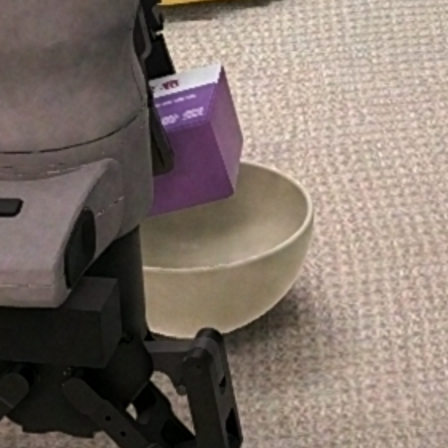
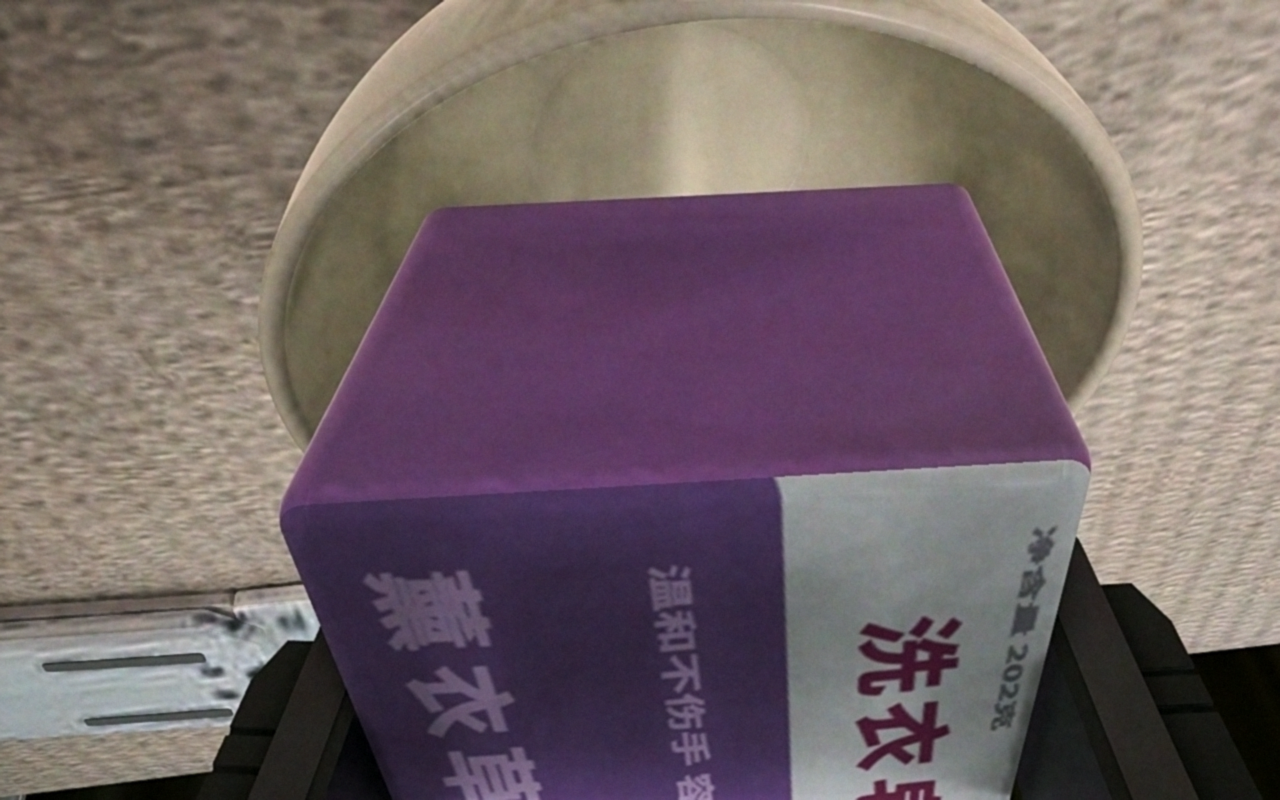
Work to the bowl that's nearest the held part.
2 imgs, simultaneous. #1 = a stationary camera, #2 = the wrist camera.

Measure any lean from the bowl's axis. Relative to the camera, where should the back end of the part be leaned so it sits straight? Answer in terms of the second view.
Away from the camera

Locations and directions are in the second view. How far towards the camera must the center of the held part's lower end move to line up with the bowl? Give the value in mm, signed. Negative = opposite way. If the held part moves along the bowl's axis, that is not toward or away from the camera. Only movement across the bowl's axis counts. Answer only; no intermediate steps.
-8

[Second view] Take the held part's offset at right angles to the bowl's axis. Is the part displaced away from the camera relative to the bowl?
No

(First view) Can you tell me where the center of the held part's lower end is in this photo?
(171, 185)

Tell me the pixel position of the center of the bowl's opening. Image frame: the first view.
(190, 210)

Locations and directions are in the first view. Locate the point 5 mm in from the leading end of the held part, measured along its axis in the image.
(168, 176)

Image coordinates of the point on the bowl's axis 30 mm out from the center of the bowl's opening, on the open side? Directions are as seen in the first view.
(186, 156)

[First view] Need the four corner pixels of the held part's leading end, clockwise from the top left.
(106, 175), (244, 140), (239, 196), (96, 232)

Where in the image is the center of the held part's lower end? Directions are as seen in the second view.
(707, 434)

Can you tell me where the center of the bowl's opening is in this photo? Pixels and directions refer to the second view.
(703, 385)

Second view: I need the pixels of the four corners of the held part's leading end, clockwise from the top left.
(422, 204), (968, 154), (914, 601), (519, 634)

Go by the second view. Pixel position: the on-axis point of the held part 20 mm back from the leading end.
(724, 546)

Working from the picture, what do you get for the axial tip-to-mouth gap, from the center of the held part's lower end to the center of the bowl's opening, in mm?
15

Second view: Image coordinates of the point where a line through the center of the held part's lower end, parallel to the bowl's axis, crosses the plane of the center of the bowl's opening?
(695, 348)

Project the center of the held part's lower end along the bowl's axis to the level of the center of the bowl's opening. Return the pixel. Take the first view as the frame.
(173, 212)
